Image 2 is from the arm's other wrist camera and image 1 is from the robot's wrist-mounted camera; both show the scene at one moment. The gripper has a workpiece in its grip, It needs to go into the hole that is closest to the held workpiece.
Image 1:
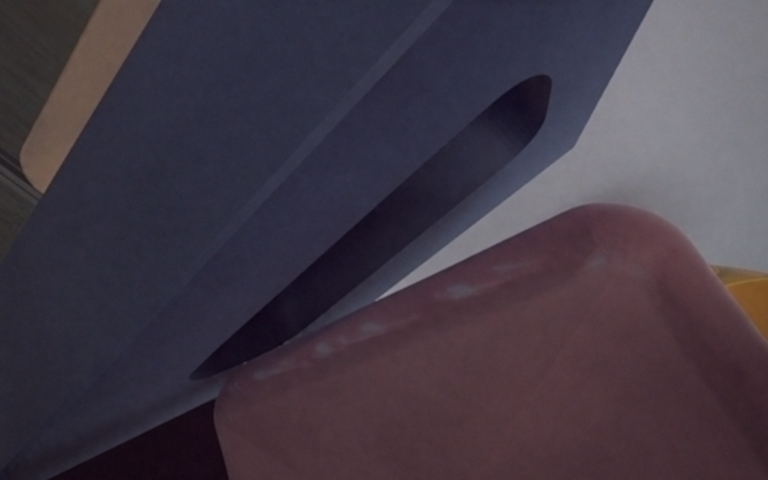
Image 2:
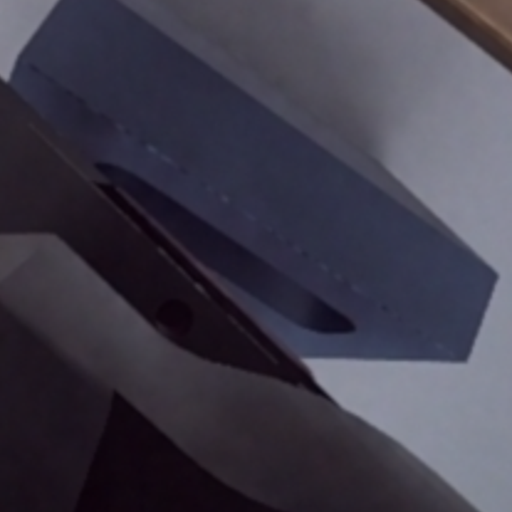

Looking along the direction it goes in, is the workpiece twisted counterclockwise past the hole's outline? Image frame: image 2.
Yes.
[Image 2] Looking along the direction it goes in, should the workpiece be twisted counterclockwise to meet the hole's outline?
No.
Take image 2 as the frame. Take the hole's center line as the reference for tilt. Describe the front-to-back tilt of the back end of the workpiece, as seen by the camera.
Leaning toward the camera
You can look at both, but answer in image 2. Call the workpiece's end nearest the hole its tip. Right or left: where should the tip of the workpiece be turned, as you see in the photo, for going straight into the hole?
left
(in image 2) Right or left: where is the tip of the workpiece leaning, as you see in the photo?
right
